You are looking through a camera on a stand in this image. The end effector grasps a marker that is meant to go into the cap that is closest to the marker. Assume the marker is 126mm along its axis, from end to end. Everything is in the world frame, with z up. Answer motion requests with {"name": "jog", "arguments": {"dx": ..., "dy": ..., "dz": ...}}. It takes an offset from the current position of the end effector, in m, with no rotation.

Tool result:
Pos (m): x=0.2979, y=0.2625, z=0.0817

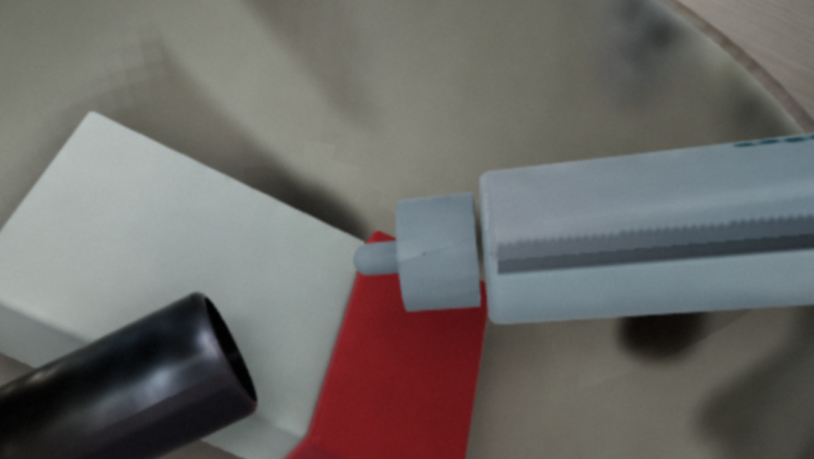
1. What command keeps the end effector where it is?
{"name": "jog", "arguments": {"dx": 0.0000, "dy": 0.0000, "dz": 0.0000}}
